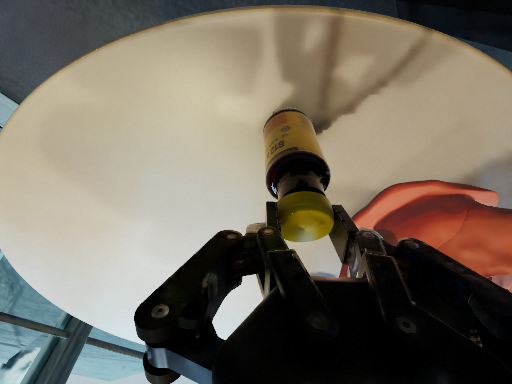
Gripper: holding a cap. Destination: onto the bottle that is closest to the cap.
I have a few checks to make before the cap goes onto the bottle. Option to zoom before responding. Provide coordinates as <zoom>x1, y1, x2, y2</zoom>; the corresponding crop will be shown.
<zoom>240, 150, 350, 260</zoom>
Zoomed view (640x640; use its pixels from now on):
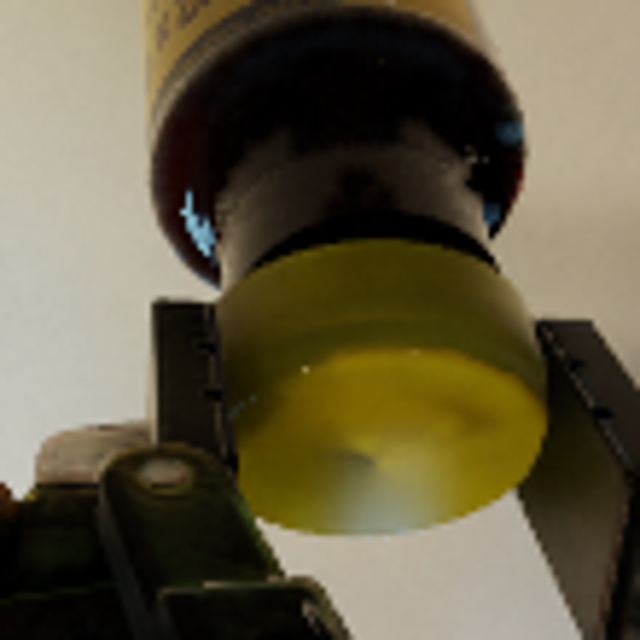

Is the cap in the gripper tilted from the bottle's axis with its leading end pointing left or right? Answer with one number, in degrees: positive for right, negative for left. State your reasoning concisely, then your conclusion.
Leading end at (359, 351)
10 mm back along its center line: (368, 421)
If it were straight, that would be at (371, 414)
The difference has a component of 3.5 px left
At about 8.92 px/mm, that's 3.5 / 8.92 = 0.4 mm
Its back end leans asin(0.4 / 10) = 2° that way, so its leading end points right
Answer: 2

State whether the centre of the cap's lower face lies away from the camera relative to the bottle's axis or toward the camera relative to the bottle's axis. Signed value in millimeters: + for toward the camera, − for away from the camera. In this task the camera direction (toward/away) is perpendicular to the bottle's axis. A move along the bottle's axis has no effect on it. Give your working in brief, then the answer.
Leading end at (359, 351), bottle at (366, 316)
Gap along the axis ≈ 2.6 mm
Pushed straight on, it lands at (356, 335)
Its miss has a component of 17.2 px away from the camera
Scale that way ≈ 5.87 px/mm
Offset = 17.2 / 5.87 = 2.9 mm
Answer: -2.9

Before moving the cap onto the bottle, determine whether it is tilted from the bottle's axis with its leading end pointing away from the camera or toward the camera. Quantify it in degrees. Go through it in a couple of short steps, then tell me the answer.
If it were straight, the cap would be seen about 47° from end-on
It's seen about 53° from end-on
Its back end leans 53 - 47 = 6° away from the camera, so its leading end points toward the camera
Answer: 6° toward
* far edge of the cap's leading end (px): (378, 442)
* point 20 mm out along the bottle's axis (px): (391, 446)
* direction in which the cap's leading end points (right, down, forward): [0.01, -0.75, 0.66]
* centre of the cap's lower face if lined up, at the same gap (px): (369, 332)
